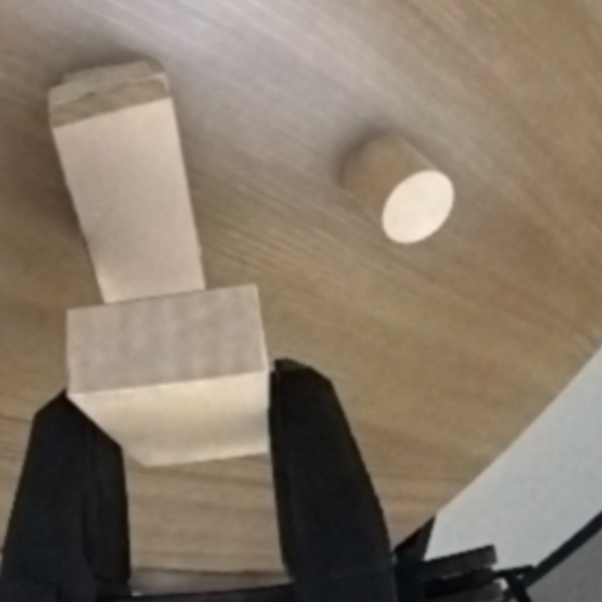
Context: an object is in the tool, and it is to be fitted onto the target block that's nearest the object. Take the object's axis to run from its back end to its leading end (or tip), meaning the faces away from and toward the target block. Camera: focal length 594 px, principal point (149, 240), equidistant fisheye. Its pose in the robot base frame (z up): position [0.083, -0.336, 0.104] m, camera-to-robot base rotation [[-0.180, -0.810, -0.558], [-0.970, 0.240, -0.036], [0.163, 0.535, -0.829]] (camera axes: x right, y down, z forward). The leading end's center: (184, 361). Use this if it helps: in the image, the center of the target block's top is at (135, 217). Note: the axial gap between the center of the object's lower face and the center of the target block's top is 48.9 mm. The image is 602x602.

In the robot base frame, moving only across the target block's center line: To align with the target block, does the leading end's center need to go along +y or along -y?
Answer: +y
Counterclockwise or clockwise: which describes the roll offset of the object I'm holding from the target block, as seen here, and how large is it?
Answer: Counterclockwise, 3°.
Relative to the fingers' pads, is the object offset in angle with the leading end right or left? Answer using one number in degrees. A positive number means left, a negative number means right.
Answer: 1
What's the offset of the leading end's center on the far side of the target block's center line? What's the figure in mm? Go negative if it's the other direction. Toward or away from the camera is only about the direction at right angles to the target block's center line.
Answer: 5.1
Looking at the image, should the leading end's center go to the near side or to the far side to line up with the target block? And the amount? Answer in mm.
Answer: 5.1 mm to the near side
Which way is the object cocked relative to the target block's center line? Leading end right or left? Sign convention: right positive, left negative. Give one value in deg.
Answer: 11
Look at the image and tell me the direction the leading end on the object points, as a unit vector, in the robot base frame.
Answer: [0.40, -0.16, -0.90]
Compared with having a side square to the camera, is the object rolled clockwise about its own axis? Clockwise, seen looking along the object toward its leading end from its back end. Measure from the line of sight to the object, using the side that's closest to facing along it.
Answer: No
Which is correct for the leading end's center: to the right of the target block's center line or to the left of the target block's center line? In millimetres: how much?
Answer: 1.3 mm right
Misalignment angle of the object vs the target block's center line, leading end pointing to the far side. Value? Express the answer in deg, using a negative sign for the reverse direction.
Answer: -23
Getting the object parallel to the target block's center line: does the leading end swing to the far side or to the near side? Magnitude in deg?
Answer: 23° to the far side
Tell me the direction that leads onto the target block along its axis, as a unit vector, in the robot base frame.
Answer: [0.00, 0.00, -1.00]
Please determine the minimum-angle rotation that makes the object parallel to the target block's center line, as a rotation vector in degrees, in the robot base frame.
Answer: [10, 23, 0]
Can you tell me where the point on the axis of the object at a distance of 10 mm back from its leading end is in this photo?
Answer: (188, 409)
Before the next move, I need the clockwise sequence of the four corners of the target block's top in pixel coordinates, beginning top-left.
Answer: (49, 127), (173, 97), (206, 290), (105, 316)
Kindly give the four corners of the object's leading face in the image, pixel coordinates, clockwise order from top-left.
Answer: (65, 307), (255, 281), (260, 394), (140, 409)
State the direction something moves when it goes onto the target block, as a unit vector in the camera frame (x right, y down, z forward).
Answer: [-0.16, -0.53, 0.83]
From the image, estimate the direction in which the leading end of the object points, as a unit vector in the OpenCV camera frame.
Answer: [-0.06, -0.84, 0.53]
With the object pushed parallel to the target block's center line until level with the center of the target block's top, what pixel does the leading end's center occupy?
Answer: (145, 231)
